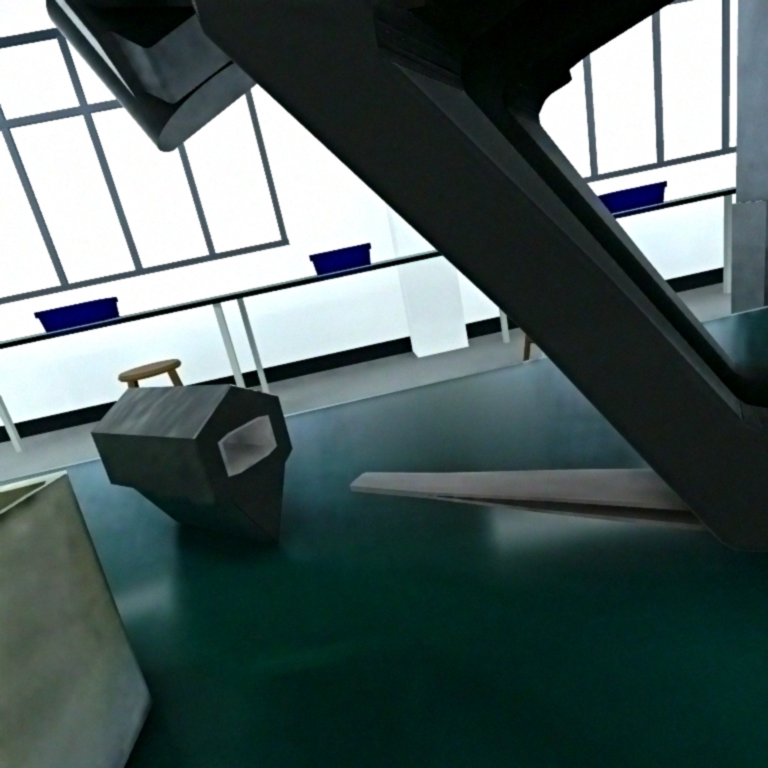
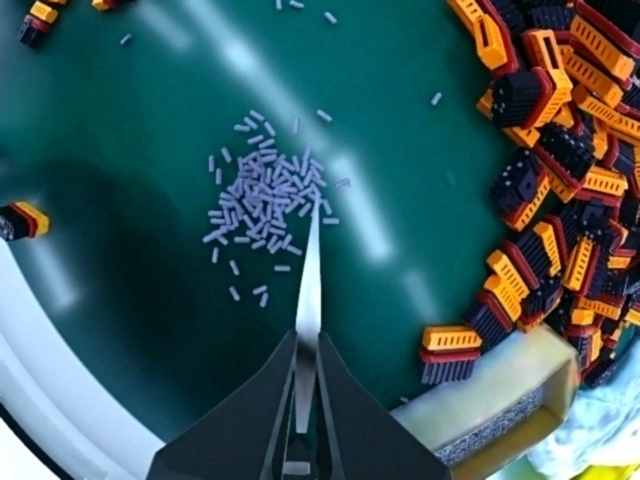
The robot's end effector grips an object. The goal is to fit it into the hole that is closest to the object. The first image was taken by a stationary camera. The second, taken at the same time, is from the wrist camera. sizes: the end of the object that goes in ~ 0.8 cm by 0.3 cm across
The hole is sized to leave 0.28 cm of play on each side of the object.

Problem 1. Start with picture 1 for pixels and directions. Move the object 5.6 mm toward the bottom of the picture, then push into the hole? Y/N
No. That move goes the wrong way. Tilt the object's rear end 3° toward the bottom of the picture and 5° to the far side, pivoting on its leading end. Shift the object 5.6 mm toward the top of the picture. Then slide it straight in.
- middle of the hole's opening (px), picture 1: (249, 444)
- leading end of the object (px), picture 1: (358, 481)
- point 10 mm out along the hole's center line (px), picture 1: (280, 446)
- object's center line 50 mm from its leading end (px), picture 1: (664, 495)
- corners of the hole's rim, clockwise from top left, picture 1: (221, 440), (265, 416), (274, 448), (232, 475)
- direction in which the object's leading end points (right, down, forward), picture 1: [-0.80, 0.09, 0.60]
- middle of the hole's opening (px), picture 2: (296, 467)
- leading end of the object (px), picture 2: (301, 431)
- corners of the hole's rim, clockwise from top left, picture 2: (285, 462), (308, 462), (308, 473), (284, 473)
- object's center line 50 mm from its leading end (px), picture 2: (305, 367)
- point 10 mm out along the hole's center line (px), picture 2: (296, 459)
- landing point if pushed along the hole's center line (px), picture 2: (302, 462)
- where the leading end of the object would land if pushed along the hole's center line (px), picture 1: (243, 469)
